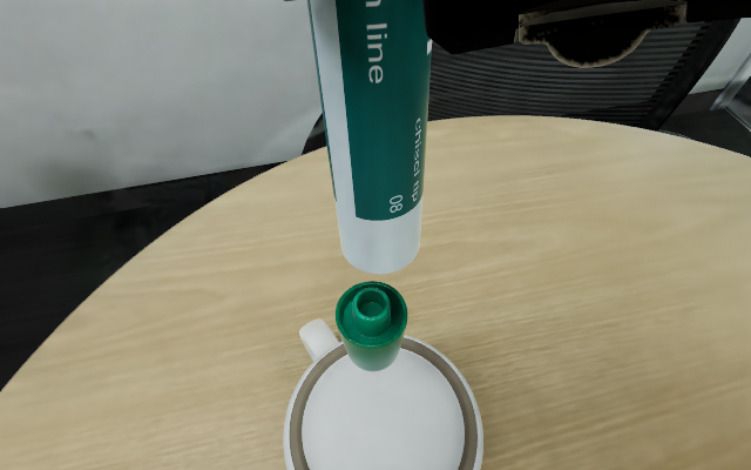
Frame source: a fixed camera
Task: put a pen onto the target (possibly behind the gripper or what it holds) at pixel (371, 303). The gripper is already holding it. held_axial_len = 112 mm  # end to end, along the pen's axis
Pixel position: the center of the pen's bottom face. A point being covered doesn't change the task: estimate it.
(380, 243)

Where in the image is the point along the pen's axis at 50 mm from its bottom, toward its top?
(371, 21)

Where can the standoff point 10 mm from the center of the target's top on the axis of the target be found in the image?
(370, 283)

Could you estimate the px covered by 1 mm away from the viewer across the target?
3.7

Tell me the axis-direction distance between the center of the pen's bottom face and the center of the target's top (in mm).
13.9 mm

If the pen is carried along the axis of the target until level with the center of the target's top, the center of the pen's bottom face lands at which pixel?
(380, 273)

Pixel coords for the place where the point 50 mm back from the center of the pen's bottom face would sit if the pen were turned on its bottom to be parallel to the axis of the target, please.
(379, 32)

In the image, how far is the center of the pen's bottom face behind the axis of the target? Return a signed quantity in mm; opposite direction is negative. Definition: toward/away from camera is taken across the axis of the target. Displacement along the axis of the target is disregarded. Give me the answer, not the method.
8.3

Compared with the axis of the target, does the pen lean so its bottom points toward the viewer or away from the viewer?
toward

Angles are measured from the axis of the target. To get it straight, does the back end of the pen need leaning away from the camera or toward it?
Toward the camera

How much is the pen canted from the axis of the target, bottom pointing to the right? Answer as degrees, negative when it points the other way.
1

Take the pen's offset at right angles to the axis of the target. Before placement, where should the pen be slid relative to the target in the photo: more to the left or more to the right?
It should be slid more to the left.

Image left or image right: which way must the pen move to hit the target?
Image left
